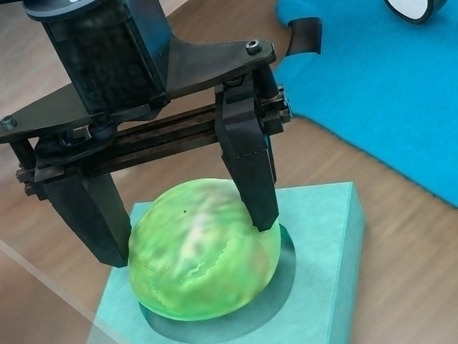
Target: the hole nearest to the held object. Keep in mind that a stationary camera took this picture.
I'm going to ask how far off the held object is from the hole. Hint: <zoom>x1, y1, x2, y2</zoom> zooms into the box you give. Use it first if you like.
<zoom>100, 84, 360, 344</zoom>
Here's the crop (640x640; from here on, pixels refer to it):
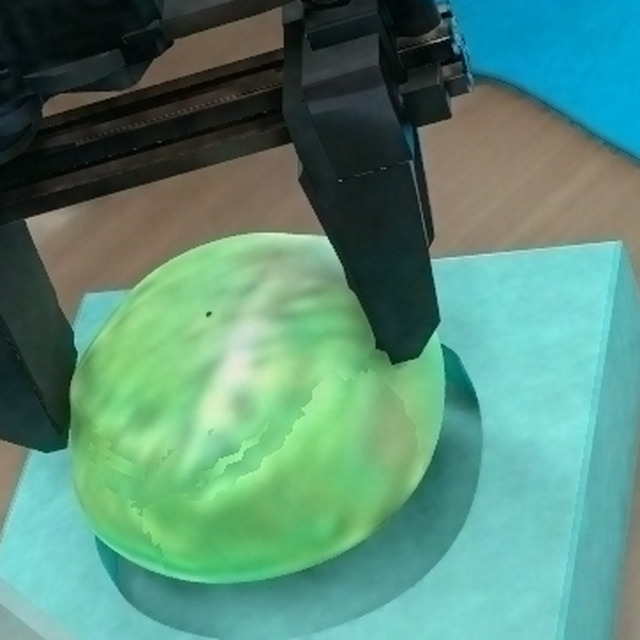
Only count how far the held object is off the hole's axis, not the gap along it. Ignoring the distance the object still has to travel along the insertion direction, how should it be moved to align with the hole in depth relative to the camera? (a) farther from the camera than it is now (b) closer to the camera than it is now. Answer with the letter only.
b
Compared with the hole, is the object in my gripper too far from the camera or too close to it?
It's too far from the camera.
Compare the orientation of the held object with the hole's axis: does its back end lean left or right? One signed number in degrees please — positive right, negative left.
-1
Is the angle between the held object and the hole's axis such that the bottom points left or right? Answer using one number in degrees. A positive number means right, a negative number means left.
1
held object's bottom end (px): (265, 431)
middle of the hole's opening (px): (290, 473)
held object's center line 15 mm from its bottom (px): (232, 367)
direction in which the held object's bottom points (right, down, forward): [0.33, 0.70, 0.63]
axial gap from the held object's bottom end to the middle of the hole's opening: 7.2 mm
